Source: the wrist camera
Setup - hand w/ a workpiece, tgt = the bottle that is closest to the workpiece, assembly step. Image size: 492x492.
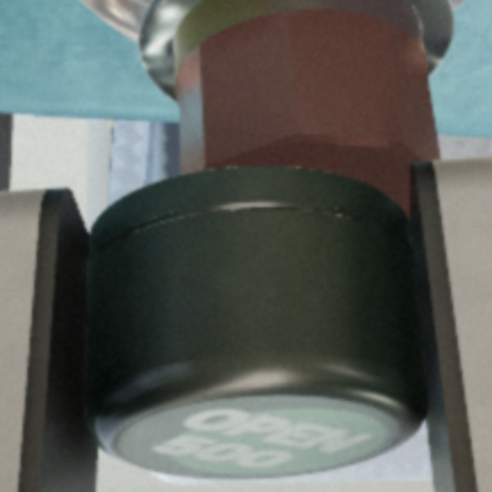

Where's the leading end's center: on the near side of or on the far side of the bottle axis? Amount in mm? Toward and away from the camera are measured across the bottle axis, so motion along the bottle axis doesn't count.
0 mm
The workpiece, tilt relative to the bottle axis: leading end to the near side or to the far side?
near side
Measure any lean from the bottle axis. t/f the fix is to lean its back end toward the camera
true
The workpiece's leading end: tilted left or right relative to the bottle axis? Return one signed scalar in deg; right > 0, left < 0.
1
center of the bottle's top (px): (312, 199)
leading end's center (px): (250, 237)
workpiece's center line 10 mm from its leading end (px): (254, 340)
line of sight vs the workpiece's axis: 66 degrees
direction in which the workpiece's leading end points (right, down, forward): [-0.05, -0.85, 0.52]
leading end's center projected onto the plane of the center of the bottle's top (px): (248, 205)
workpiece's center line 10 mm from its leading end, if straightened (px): (256, 338)
